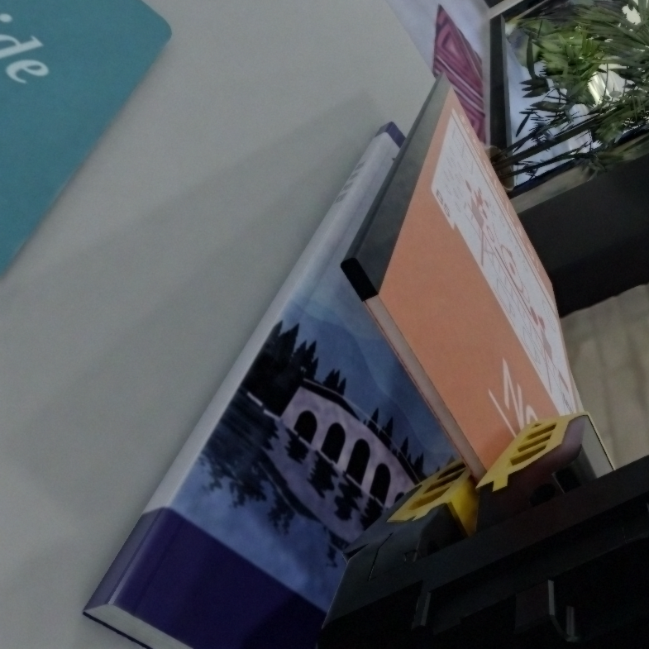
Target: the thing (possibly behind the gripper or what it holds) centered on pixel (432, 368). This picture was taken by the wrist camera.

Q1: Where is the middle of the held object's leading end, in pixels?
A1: [500, 280]

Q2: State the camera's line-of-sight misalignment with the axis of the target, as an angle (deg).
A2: 57

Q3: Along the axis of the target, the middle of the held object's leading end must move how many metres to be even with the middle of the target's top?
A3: 0.0584 m

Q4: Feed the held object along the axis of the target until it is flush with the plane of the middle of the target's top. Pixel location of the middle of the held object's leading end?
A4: [405, 321]

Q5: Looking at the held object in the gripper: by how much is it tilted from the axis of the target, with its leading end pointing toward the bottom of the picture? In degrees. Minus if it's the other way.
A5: 2

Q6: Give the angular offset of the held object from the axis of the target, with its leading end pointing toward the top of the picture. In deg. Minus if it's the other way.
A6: -2

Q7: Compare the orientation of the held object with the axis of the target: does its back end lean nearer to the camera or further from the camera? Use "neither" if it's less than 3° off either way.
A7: Further

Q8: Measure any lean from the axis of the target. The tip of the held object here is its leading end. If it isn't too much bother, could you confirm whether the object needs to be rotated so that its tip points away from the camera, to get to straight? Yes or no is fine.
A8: Yes

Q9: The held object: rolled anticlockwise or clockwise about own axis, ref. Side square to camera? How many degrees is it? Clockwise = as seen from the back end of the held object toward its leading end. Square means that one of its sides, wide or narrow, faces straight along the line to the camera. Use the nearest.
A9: 29° anticlockwise

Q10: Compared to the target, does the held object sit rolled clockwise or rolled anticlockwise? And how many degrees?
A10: 8° clockwise

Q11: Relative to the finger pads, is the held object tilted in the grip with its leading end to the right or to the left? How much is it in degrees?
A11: Unclear from this view: probably between 110° left and 82° left. I'd look again from closer, or from another side.

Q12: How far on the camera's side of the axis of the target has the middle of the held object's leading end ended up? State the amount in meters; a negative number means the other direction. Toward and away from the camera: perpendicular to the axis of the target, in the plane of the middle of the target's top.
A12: 0.0114

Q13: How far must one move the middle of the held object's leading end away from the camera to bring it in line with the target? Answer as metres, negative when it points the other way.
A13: 0.0114

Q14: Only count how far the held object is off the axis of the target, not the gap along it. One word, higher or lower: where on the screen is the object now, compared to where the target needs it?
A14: higher

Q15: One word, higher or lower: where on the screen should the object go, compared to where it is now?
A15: lower
